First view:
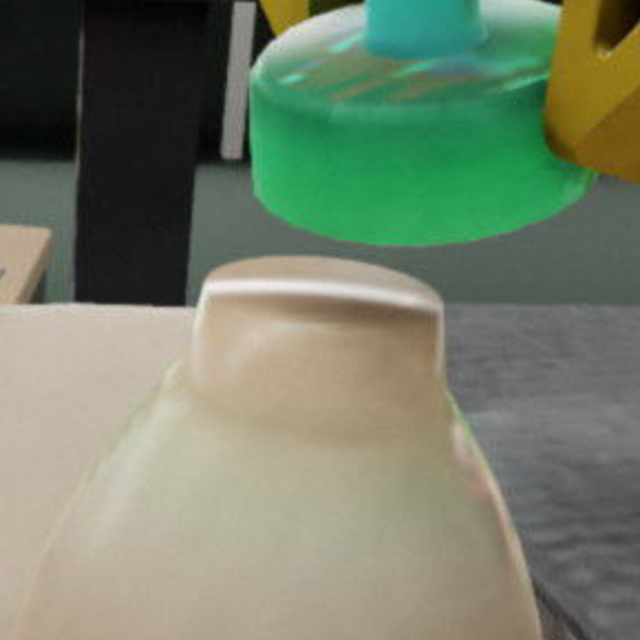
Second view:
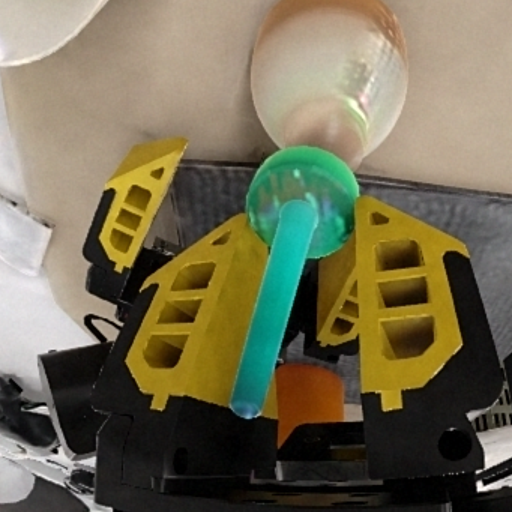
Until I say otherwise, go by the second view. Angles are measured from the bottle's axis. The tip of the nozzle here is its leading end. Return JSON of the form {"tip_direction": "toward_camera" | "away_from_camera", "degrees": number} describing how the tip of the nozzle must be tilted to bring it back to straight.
{"tip_direction": "toward_camera", "degrees": 11.7}
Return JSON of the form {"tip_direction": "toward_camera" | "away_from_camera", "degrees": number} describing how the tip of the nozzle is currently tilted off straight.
{"tip_direction": "away_from_camera", "degrees": 11.7}
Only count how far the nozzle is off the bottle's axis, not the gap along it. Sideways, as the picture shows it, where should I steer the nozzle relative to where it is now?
Further right
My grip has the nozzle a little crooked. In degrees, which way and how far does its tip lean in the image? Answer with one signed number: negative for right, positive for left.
-6.0°
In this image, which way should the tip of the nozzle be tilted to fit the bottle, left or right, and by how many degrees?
Left, 6.0 degrees
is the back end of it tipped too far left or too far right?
left
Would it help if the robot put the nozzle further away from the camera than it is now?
No
